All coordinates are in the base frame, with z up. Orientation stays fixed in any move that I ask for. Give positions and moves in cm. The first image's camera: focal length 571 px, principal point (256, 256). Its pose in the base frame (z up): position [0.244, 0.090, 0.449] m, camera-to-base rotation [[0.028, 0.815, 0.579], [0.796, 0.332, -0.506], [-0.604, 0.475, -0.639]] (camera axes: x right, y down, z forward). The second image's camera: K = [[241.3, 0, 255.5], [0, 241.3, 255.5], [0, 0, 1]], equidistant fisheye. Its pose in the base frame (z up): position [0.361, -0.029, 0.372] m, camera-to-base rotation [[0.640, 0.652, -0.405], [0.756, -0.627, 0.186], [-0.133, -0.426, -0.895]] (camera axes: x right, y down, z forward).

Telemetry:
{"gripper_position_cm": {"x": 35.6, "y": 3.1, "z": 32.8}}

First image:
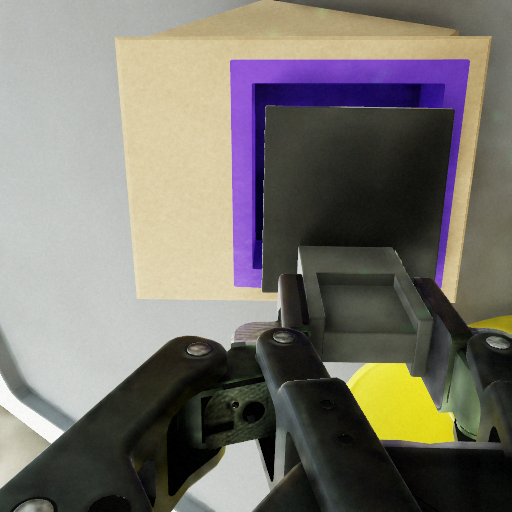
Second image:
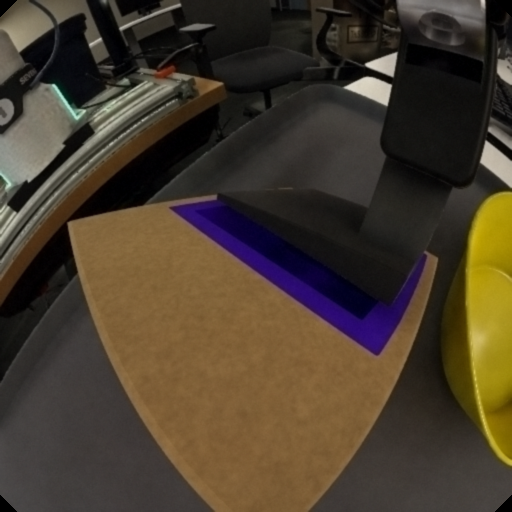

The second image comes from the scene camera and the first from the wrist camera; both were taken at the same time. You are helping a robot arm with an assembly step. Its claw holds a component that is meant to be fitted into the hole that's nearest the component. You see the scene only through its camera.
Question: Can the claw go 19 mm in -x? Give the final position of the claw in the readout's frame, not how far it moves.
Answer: {"x": 33.7, "y": 3.1, "z": 32.8}
